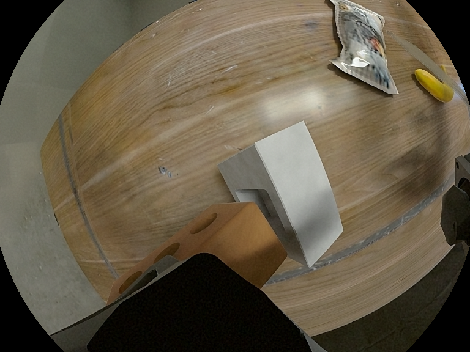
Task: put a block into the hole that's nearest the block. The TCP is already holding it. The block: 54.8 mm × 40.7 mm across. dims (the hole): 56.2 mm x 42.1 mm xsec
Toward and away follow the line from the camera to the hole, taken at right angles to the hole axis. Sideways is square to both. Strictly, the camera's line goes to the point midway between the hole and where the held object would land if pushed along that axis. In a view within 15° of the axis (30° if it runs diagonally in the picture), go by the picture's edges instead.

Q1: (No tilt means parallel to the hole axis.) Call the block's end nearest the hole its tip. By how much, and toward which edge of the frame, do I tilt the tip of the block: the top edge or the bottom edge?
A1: 10° toward the bottom edge
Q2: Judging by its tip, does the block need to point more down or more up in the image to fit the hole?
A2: down
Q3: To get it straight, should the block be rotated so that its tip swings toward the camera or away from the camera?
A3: Toward the camera
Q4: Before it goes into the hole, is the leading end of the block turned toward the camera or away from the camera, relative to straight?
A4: away
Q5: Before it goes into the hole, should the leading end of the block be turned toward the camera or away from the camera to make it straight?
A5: toward
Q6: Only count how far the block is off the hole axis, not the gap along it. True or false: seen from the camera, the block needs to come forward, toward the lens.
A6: False
